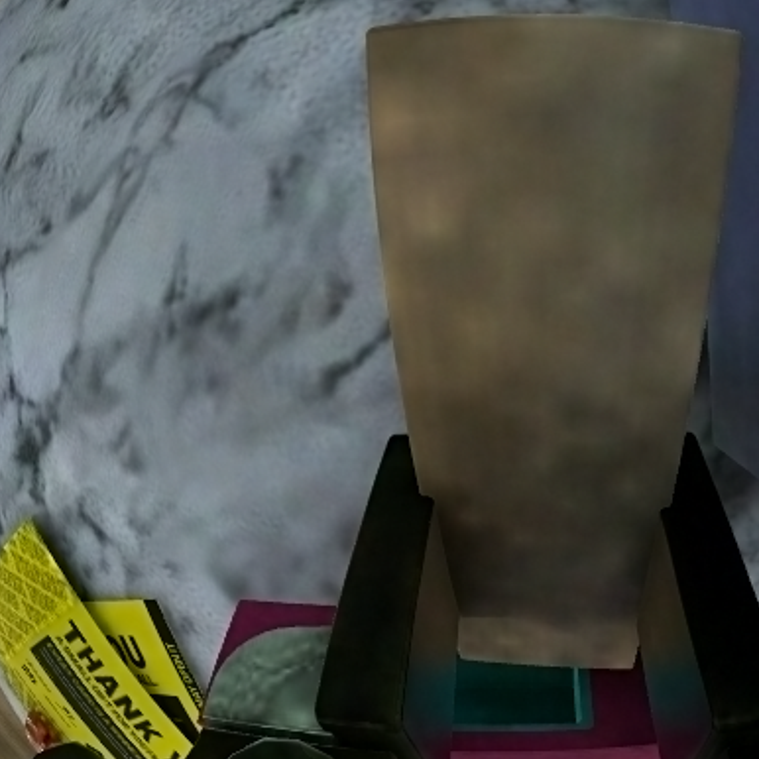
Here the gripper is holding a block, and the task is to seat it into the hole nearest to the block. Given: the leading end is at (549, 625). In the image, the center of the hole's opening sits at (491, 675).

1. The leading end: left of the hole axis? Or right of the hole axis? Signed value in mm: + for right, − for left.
10.1
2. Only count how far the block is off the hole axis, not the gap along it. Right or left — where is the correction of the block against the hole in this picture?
Left
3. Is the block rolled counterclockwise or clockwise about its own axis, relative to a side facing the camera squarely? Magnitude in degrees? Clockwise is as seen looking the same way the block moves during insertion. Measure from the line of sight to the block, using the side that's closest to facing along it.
Clockwise, 4.1°
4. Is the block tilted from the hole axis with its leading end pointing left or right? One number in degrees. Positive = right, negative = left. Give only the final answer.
-1.0
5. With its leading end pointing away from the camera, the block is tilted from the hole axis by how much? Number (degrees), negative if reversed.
0.7
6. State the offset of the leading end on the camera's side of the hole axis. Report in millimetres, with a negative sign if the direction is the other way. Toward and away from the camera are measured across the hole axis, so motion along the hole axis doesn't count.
-2.4
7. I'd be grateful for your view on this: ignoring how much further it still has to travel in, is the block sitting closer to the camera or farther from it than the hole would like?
farther
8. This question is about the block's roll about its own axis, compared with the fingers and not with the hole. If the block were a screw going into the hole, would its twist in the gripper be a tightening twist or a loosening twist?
It would be a tightening twist of 6.0 degrees.
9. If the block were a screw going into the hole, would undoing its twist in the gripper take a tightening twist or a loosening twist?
It would take a loosening twist of 6.0 degrees.
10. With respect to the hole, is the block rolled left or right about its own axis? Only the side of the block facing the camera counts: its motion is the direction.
Left
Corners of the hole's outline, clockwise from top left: (413, 630), (574, 629), (581, 722), (400, 721)
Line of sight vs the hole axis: 28.7°
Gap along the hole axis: 9.3 mm
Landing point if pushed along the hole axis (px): (550, 655)
